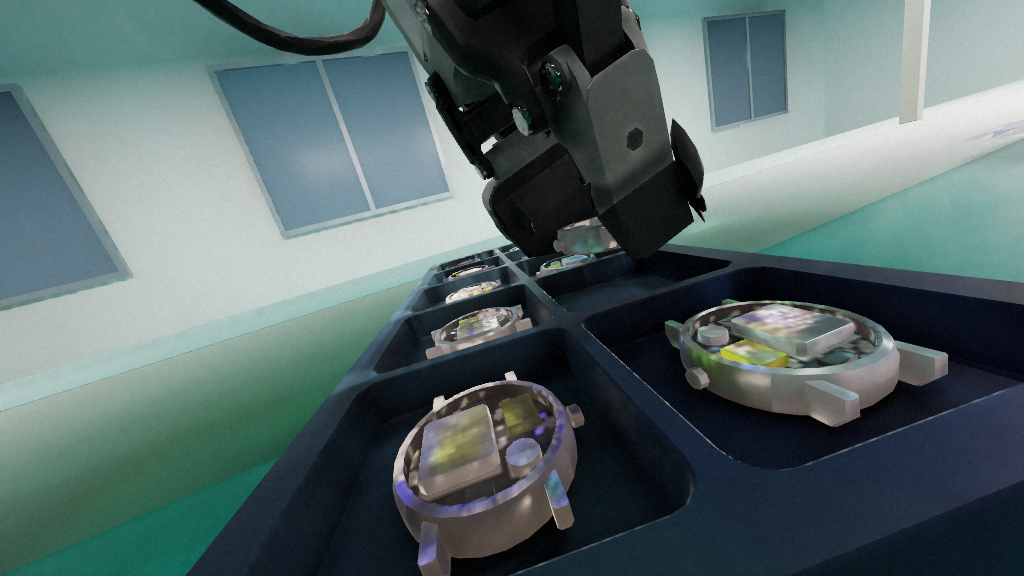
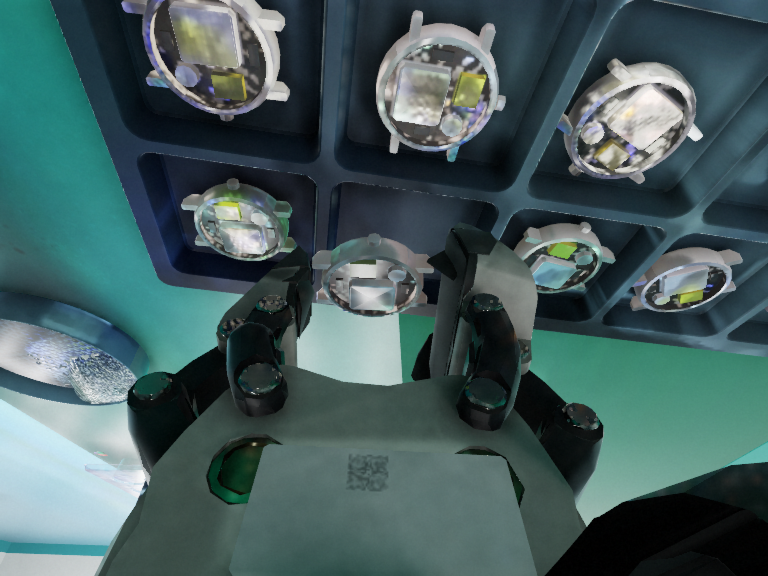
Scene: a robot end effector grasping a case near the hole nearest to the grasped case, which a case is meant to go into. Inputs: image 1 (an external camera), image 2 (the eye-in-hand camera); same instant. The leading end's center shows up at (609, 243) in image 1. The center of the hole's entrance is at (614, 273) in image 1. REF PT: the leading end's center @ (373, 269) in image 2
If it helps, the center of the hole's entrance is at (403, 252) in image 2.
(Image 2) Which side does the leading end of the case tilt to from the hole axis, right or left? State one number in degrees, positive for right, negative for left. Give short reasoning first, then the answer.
Leading end at (373, 269)
10 mm back along its center line: (372, 289)
If it were straight, that would be at (371, 289)
The difference has a component of 0.7 px right
At about 2.77 px/mm, that's 0.7 / 2.77 = 0.3 mm
Its tail end leans asin(0.3 / 10) = 2° that way, so its leading end points left
=> -2

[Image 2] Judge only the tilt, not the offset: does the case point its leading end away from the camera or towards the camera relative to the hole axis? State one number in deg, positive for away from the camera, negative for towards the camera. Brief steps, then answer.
If it were straight, the case would be seen about 49° from end-on
It's seen about 49° from end-on
Its tail end leans 49 - 49 = 0°
=> 0

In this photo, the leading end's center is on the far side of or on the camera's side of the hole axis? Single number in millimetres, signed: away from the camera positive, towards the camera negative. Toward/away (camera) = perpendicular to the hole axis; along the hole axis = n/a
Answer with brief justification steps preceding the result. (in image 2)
Image 2: leading end at (373, 269), hole at (403, 252)
Image 1: leading end at (609, 243), hole at (614, 273)
Let g be the gap along the axis, d the offset away from image 2's camera, and s the offset to the right in image 2
s ≈ -11.5 mm
In image 2 it looks 6.2 mm out along the axis: 0.72 g + 0.69 d + 0.03 s = 6.2
In image 1 it looks -0.1 mm across the axis (right is positive): 0.85 d - 0.53 s = -0.1
Solving: g = 16.1 mm, d = -7.3 mm
=> -7.3

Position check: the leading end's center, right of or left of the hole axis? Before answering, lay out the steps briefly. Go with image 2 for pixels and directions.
Leading end at (373, 269), hole at (403, 252)
Gap along the axis ≈ 16.0 mm
Pushed straight in, it lands at (375, 238)
Its miss has a component of 28.5 px left
Scale that way ≈ 2.47 px/mm
Offset = 28.5 / 2.47 = 11.5 mm
=> left
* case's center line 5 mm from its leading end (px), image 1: (606, 230)
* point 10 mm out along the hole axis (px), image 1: (610, 251)
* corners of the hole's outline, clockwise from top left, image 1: (532, 280), (641, 247), (739, 262), (571, 315)
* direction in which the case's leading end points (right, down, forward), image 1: [0.26, 0.94, 0.22]
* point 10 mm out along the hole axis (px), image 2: (402, 271)
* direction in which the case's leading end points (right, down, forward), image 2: [0.01, -0.78, 0.63]
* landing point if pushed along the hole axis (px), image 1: (616, 282)

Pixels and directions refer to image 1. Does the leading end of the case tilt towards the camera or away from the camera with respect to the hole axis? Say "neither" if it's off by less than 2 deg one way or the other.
neither
